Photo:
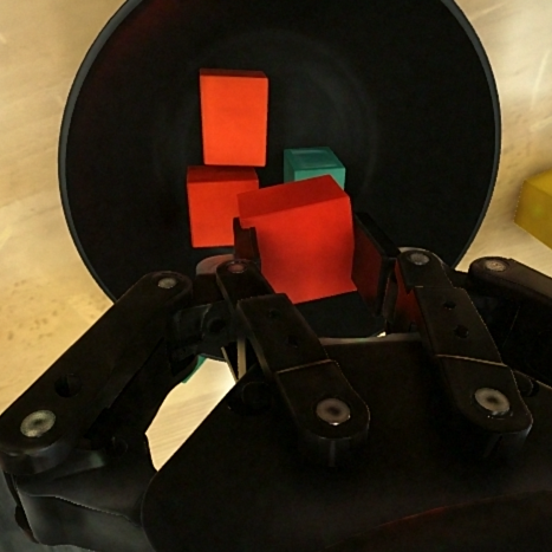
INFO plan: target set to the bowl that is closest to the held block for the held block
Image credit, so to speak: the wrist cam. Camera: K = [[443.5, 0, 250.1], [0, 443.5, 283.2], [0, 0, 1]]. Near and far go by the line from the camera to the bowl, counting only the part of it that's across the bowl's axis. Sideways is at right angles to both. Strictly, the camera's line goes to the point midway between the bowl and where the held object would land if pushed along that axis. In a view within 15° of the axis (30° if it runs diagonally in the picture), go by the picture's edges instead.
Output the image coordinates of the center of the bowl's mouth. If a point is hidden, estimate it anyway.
(286, 205)

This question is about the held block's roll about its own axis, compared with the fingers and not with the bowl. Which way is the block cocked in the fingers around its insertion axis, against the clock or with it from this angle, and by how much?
Against the clock, 12°

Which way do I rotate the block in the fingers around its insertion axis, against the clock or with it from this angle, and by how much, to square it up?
With the clock, 12°

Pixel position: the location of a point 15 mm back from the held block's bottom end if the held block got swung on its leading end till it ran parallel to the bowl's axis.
(298, 243)

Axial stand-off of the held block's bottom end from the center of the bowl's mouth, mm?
1.3 mm

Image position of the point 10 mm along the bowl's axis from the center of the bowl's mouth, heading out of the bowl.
(290, 215)

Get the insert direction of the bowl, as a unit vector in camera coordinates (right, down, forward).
[-0.09, -0.54, 0.84]

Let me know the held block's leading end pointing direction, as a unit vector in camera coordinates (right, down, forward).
[-0.07, -0.49, 0.87]

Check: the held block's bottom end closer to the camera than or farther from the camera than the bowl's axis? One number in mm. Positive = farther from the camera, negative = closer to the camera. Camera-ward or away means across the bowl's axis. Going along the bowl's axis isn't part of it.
+8.9

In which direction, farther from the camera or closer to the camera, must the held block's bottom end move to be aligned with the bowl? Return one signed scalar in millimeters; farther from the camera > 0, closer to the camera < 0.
-8.9

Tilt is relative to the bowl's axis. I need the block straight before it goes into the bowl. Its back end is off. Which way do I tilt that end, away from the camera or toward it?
Away from the camera.

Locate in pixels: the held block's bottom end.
(291, 226)

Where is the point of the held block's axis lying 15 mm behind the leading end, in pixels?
(297, 241)

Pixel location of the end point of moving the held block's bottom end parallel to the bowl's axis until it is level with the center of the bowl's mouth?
(290, 225)

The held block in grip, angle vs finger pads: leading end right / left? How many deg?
1° right
